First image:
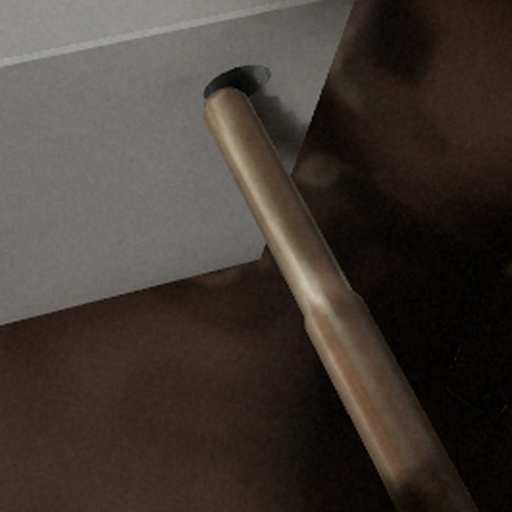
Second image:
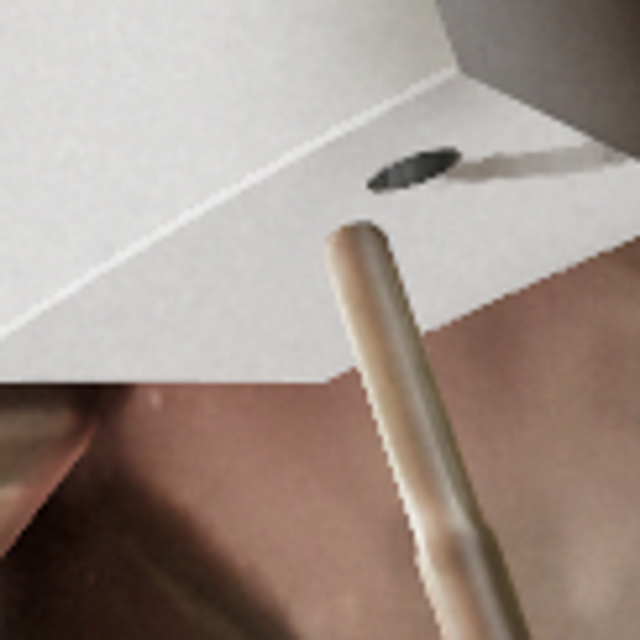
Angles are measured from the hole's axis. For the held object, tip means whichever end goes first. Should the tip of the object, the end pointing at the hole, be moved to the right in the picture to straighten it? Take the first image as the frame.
Yes
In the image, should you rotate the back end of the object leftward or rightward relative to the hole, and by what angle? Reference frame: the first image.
Leftward, 6°
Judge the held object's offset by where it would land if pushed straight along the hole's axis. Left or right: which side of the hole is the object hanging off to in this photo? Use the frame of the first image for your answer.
left
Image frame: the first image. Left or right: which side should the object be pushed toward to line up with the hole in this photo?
right
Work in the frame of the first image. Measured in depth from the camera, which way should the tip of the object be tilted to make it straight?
Toward the camera
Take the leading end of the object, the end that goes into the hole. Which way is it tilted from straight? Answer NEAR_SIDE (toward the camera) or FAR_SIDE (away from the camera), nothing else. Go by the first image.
FAR_SIDE
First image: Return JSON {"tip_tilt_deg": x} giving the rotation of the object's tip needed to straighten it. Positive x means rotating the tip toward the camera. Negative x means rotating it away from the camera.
{"tip_tilt_deg": 8}
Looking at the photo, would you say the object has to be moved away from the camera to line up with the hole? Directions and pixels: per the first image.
Yes
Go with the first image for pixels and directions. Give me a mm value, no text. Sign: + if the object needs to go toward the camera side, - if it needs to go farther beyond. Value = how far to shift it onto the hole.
-6.5
